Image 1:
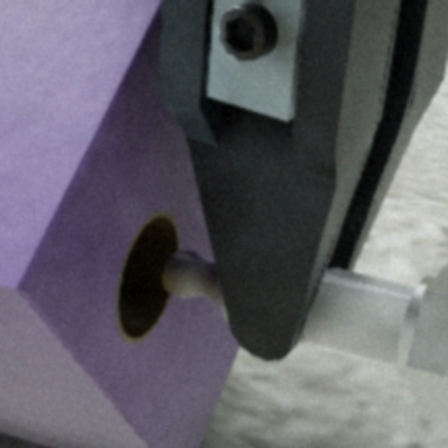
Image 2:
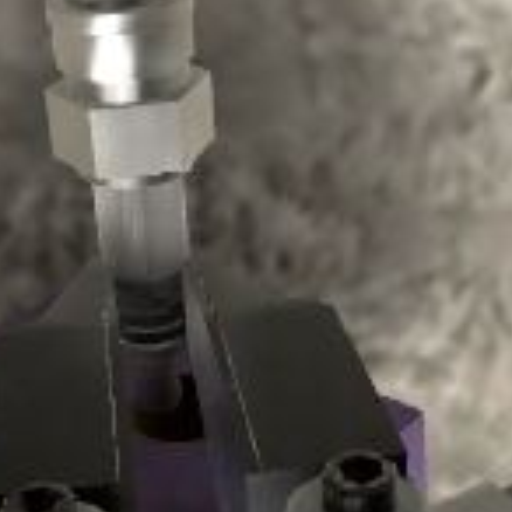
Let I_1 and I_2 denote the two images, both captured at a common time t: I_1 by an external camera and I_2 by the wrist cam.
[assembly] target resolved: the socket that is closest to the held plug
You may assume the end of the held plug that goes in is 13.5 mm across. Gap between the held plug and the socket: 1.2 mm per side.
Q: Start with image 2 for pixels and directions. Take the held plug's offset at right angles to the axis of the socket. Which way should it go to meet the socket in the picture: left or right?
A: Right
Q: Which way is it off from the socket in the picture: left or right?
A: Left
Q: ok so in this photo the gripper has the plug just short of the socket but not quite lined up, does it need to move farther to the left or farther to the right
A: farther to the right
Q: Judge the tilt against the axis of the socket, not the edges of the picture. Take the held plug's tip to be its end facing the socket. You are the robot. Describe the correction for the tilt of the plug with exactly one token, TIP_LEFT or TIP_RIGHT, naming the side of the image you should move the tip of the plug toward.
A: TIP_RIGHT
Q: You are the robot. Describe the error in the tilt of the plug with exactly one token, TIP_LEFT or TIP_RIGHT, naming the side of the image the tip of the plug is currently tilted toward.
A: TIP_LEFT
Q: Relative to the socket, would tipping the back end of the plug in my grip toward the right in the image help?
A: No
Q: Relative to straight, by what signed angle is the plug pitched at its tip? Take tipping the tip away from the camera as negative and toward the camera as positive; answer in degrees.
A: -5°
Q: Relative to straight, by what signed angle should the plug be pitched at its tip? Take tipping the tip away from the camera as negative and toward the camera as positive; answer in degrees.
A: +5°
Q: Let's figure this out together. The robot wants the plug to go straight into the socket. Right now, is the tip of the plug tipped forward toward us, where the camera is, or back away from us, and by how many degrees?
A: Back away from us, 5 degrees.
